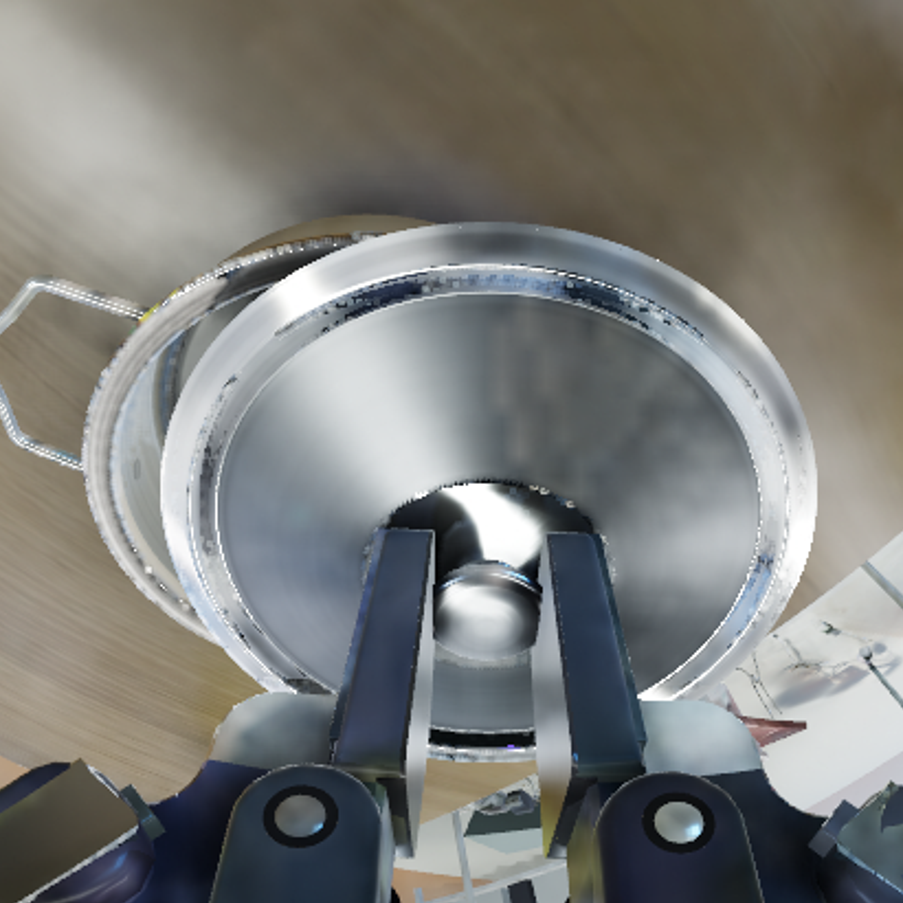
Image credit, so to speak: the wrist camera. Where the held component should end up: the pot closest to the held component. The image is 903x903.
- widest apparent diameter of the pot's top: 577 px
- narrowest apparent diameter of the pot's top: 443 px
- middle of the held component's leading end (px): (487, 566)
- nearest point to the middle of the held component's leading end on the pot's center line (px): (375, 600)

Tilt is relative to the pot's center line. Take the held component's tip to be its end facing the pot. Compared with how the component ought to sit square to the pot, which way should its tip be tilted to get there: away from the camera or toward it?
Toward it

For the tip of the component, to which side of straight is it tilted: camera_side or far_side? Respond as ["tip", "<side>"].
["tip", "far_side"]
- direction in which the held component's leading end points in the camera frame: [0.01, -0.38, 0.93]
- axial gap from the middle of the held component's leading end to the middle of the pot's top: 16 mm
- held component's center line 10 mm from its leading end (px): (487, 613)
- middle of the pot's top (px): (372, 524)

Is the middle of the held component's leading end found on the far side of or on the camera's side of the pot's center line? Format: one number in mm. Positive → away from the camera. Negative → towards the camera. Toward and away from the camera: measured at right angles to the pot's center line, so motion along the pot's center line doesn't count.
-5

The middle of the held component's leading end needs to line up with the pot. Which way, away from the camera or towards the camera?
away
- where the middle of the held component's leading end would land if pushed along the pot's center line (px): (471, 492)
